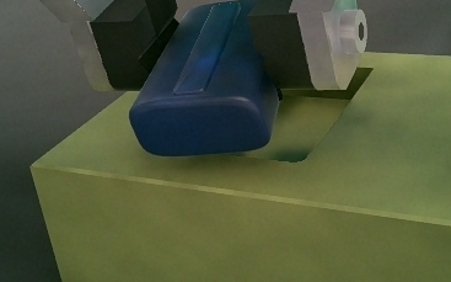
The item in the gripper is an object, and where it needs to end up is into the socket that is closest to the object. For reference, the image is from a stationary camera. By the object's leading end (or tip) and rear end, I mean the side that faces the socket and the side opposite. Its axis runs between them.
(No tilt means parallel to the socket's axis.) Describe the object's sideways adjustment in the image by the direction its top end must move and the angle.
Right, 5°
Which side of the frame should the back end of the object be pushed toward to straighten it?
Right
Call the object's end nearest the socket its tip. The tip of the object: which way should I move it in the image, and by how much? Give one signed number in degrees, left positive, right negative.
5°
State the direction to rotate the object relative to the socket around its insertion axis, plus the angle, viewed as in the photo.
clockwise, 15°
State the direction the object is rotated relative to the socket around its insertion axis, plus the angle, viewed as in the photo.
counterclockwise, 15°
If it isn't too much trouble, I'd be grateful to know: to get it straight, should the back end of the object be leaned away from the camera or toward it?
Away
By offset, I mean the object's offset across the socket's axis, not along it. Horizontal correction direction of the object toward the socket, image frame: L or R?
R
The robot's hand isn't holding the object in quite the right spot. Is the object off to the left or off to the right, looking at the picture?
It's off to the left.
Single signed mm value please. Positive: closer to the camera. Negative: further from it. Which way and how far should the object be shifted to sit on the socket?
-7.0
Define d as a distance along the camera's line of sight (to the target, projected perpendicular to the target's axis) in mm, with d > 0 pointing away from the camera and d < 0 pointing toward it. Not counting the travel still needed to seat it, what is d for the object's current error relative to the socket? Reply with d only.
-7.0
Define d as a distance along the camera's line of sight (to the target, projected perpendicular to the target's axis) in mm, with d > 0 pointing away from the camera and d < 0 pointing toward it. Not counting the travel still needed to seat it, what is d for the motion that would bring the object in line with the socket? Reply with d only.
7.0
